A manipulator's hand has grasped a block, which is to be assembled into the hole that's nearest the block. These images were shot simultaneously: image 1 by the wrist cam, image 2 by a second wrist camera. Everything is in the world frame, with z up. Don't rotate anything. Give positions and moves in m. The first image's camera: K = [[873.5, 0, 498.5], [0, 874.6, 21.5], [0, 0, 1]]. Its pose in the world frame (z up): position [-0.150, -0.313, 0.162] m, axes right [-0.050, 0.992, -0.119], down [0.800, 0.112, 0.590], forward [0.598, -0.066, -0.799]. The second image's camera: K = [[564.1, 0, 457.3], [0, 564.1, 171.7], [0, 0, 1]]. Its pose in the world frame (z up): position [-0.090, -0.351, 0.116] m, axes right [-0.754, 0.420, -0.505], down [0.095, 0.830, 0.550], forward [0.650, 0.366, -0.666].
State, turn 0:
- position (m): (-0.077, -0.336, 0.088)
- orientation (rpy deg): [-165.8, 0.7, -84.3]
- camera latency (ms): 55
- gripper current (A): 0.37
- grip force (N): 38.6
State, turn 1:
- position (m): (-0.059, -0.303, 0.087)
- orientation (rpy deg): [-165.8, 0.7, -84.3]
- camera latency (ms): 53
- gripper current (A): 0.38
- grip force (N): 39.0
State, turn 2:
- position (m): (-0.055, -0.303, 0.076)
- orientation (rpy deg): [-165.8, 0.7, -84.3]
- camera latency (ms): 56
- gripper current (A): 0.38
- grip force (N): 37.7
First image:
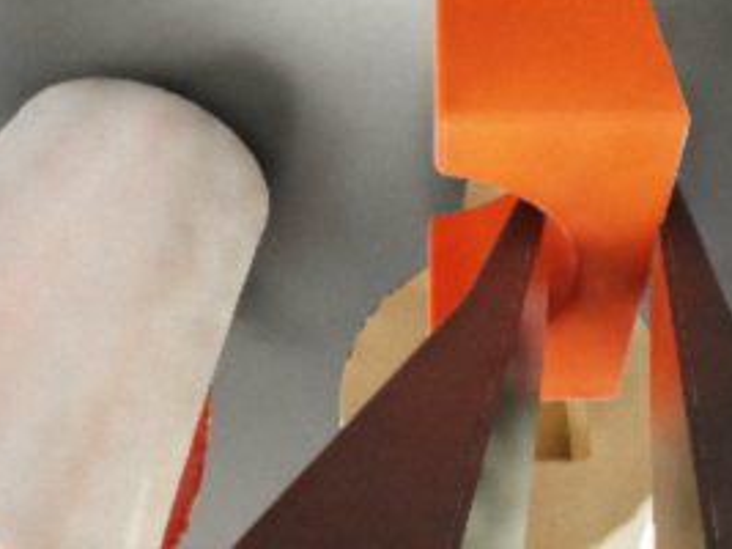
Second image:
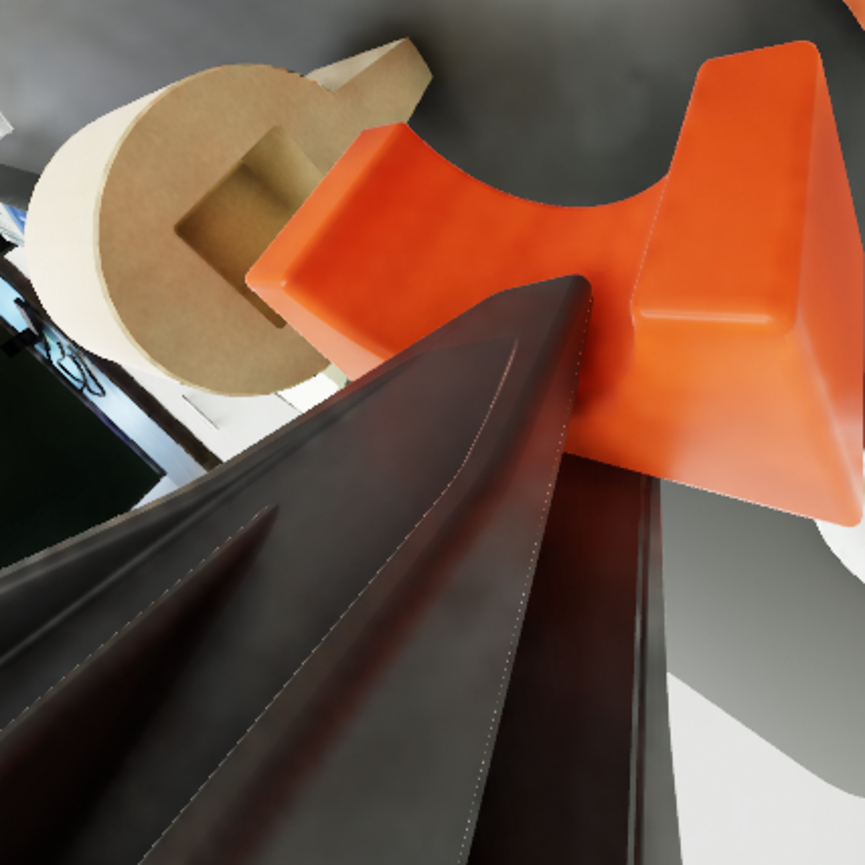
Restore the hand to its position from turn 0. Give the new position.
(-0.077, -0.336, 0.088)
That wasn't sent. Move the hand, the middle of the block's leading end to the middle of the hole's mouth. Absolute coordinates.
(-0.017, -0.304, 0.065)
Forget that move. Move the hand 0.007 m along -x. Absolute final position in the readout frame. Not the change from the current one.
(-0.062, -0.303, 0.076)
